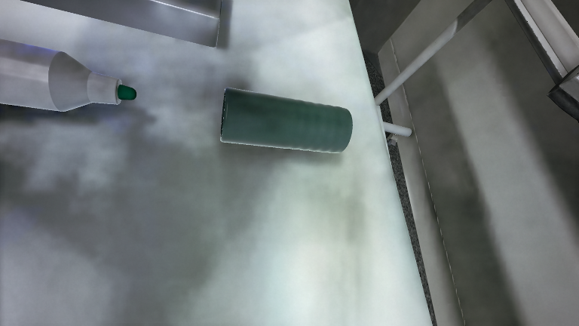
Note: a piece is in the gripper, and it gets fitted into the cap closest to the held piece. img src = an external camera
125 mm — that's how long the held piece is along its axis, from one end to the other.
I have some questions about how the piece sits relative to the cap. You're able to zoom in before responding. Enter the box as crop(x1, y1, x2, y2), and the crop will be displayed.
crop(0, 0, 300, 300)
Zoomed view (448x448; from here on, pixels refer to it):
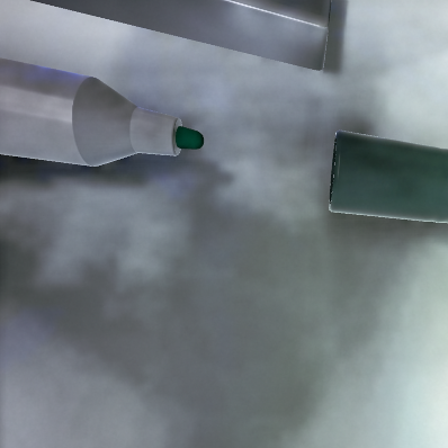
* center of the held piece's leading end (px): (203, 141)
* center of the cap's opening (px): (332, 171)
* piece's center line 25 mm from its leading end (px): (25, 110)
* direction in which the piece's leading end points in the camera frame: [0.92, 0.09, 0.39]
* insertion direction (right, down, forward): [0.95, 0.08, 0.32]
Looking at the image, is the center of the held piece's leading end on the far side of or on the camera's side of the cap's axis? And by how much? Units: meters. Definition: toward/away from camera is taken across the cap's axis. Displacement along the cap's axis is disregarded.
Unclear from this view: probably between 0.0110 m to the camera's side and 0.0130 m to the far side. I'd look again from closer, or from another side.
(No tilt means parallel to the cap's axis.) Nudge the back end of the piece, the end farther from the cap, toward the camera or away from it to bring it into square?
Away from it
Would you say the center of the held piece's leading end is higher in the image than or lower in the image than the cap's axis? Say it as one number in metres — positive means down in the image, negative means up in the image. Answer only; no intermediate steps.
-0.0023
